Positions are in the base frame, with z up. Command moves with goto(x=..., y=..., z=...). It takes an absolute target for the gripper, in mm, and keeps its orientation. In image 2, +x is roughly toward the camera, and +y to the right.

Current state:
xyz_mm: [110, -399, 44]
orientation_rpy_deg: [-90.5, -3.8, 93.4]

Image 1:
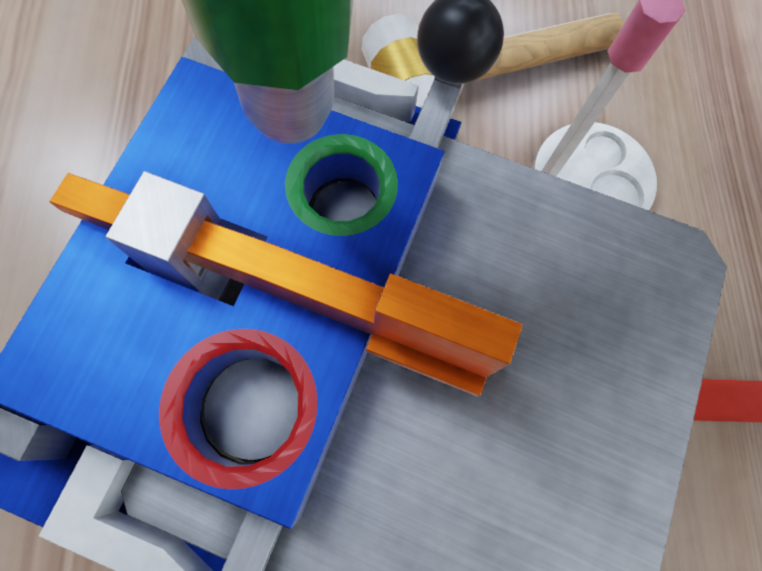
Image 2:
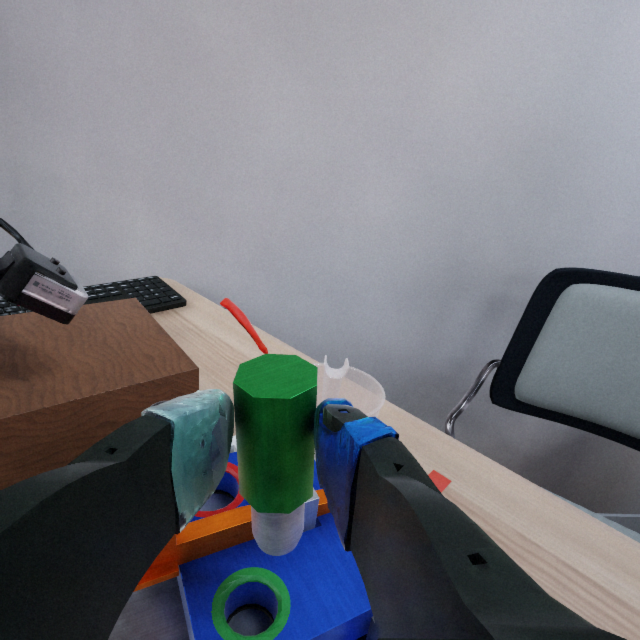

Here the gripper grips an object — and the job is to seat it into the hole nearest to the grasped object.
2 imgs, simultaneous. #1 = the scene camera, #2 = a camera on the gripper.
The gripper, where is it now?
[110, -399, 44]
